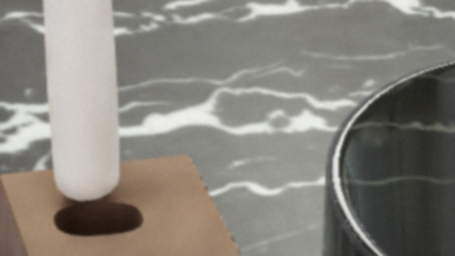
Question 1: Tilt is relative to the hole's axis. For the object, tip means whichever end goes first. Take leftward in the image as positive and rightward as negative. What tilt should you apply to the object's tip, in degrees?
5°
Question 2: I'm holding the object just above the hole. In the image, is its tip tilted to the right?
Yes
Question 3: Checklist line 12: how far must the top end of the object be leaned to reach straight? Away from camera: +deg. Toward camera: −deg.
-11°
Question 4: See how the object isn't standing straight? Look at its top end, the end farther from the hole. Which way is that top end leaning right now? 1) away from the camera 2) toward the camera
1
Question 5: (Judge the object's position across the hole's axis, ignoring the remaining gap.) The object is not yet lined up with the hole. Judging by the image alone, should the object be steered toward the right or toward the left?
Toward the right
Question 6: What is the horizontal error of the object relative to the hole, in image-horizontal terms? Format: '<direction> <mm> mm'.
left 2.1 mm
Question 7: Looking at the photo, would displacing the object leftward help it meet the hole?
No
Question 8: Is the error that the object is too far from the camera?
Yes
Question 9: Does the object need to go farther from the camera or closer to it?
Closer to the camera, by 6.4 mm.
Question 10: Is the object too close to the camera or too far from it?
Too far
